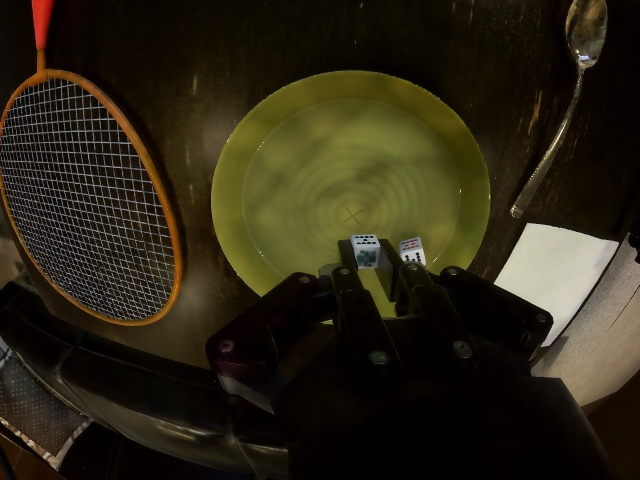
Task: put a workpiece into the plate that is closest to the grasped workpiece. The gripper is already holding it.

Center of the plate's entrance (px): (353, 225)
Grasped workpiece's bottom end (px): (361, 245)
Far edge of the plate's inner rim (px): (363, 320)
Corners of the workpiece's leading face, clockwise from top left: (350, 233), (375, 233), (372, 256), (348, 256)
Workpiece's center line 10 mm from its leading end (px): (364, 253)
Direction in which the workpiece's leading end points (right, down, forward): [-0.03, -0.50, 0.86]
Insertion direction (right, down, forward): [0.06, -0.53, 0.84]
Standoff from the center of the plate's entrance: 9 mm
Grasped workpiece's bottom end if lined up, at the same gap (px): (354, 232)
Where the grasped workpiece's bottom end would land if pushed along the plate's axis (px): (360, 237)

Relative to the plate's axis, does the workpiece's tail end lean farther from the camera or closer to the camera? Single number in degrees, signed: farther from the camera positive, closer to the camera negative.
-1

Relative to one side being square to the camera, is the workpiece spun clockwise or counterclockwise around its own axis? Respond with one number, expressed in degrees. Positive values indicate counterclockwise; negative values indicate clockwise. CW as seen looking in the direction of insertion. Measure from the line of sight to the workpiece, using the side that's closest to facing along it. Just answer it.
-20

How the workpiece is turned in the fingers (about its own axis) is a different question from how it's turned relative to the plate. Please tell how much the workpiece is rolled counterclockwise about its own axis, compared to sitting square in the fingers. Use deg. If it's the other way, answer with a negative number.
-1

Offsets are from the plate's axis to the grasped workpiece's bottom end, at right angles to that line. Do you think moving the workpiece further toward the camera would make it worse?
No

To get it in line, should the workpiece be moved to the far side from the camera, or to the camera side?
To the camera side, 9 mm.
